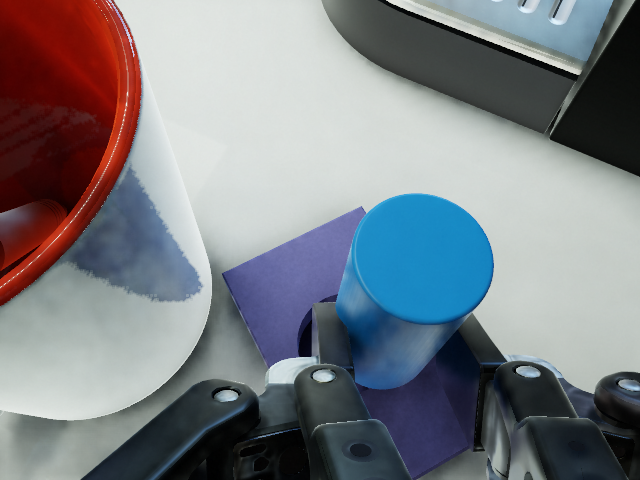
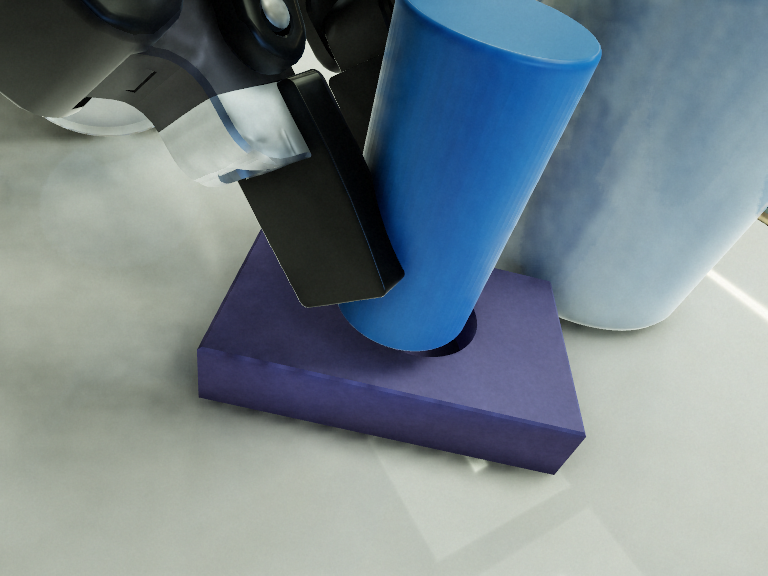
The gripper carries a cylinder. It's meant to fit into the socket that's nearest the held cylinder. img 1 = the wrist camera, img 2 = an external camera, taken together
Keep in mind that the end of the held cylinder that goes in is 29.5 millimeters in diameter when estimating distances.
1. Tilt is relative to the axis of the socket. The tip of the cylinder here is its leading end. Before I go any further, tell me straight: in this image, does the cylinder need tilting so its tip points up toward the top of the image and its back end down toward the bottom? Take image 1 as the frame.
Yes
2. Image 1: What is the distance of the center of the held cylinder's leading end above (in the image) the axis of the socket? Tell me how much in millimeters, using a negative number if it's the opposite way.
-1
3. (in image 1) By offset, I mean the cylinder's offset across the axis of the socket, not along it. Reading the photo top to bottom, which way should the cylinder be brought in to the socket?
Toward the top
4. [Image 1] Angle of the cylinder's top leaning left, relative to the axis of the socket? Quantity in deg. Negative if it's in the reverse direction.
-3
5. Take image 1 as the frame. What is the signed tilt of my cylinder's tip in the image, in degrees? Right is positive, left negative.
-3°
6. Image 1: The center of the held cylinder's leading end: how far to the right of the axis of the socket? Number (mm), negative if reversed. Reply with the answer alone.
9
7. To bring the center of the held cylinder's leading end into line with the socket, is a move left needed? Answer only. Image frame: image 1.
Yes
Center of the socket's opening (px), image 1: x=347, y=341
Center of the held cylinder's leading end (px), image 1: x=378, y=338
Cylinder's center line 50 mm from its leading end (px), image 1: x=413, y=272
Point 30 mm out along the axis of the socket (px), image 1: x=353, y=313
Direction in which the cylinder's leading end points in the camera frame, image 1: [-0.07, 0.43, 0.90]
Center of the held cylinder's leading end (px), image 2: x=401, y=298
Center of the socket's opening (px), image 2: x=416, y=308
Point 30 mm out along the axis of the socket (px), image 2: x=453, y=202
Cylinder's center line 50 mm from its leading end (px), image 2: x=479, y=76
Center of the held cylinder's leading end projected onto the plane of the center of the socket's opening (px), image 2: x=393, y=323
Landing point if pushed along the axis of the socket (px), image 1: x=376, y=345
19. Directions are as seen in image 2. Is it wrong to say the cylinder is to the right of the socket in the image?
Yes
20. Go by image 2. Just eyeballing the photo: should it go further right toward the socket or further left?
It should go further right.
